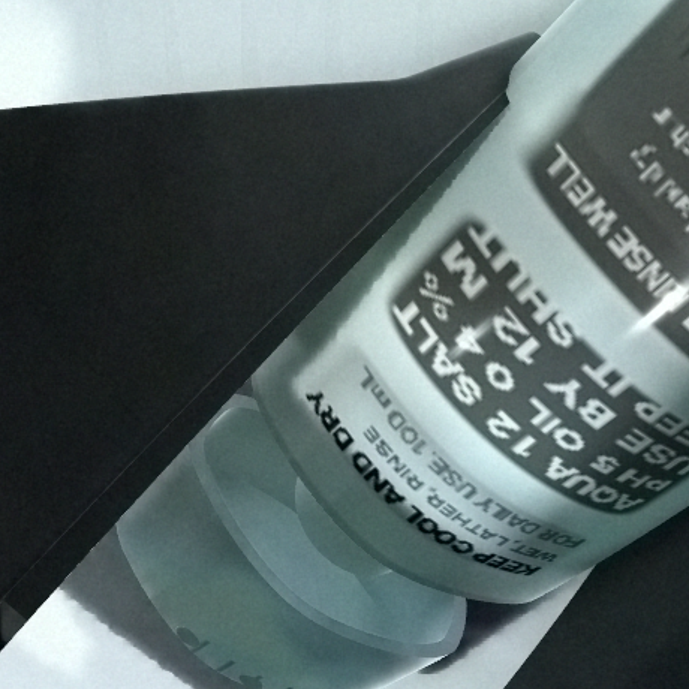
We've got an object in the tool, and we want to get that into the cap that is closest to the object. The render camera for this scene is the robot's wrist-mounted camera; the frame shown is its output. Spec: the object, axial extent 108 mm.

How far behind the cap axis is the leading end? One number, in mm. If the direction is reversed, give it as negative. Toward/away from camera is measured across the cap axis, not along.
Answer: 2.4
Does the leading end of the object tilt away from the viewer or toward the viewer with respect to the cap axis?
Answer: away
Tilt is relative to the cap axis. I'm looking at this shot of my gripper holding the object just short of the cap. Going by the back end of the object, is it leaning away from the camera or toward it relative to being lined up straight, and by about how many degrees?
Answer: Toward the camera, 6°
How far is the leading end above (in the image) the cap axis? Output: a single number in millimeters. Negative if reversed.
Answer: 0.4
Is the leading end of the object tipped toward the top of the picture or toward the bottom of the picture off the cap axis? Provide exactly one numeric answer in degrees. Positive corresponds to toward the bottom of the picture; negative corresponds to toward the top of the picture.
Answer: 0
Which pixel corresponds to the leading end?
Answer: (353, 513)
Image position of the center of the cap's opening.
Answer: (335, 530)
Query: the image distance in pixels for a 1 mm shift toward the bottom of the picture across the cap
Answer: 7.8
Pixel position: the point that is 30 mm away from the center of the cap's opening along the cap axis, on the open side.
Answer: (500, 403)
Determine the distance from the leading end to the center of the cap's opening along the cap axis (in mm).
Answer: 2.2
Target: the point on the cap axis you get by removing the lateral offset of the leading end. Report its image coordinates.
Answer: (345, 522)
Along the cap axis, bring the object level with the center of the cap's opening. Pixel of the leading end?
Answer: (343, 520)
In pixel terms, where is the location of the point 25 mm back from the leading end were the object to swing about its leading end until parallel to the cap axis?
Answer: (489, 408)
